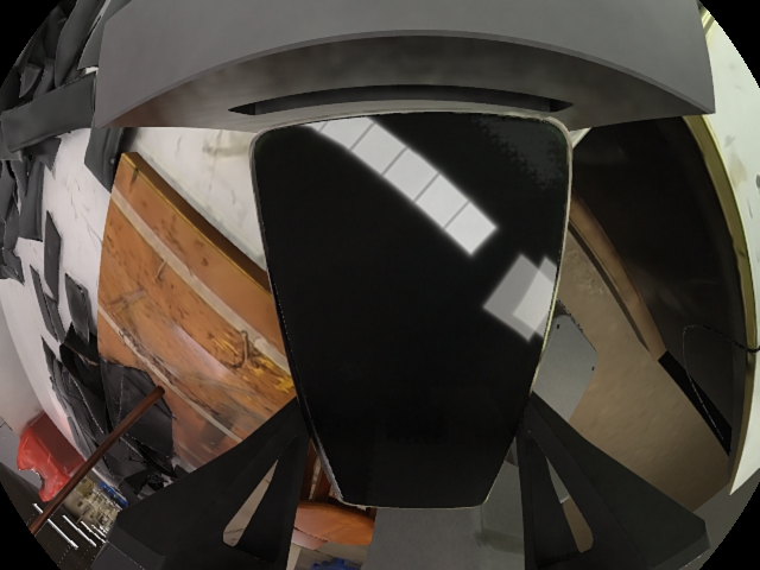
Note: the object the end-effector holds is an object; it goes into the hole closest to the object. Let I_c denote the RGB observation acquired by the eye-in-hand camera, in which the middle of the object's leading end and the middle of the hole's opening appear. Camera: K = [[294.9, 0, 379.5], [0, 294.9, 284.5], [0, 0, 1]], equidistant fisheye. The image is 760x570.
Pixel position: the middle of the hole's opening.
(392, 93)
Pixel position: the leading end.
(405, 109)
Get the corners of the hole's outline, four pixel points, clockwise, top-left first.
(222, 110), (577, 104), (552, 113), (254, 116)
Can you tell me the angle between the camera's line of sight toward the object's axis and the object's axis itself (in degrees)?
80 degrees
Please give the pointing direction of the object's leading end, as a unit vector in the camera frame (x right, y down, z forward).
[-0.06, -0.91, -0.40]
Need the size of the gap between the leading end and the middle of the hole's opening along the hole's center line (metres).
0.0034 m
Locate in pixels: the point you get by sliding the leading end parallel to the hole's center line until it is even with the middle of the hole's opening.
(405, 95)
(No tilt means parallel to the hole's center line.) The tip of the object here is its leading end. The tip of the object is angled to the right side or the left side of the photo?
It is angled to the left side.
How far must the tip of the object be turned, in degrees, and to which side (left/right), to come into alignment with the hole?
3 degrees, right
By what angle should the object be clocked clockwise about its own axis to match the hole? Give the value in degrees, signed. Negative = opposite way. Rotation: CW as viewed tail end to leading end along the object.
-2
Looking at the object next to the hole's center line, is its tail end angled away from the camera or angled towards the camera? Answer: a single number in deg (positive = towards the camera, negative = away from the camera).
-1
